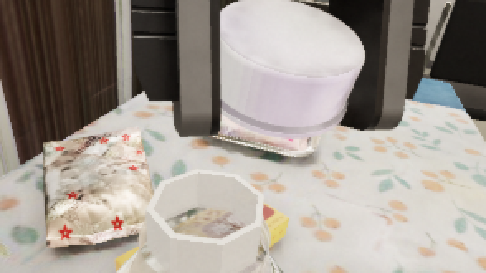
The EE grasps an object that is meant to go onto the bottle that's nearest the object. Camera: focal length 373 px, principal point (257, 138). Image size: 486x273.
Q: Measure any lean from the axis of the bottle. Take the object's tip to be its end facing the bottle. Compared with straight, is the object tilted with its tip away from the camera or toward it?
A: It's tilted with its tip away from the camera.
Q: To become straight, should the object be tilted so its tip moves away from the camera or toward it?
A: It should be tilted so its tip moves toward the camera.
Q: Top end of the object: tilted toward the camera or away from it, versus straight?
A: Toward
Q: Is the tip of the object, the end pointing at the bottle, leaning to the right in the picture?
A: No
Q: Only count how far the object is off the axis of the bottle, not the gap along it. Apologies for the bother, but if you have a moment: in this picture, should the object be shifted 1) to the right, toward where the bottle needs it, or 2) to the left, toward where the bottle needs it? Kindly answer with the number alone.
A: 2
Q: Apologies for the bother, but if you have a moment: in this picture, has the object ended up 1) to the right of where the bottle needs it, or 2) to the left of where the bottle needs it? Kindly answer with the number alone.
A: 1
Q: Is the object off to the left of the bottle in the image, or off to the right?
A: It's off to the right.
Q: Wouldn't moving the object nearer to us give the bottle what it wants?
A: Yes
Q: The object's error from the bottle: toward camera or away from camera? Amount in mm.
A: Away from camera, 11.9 mm.
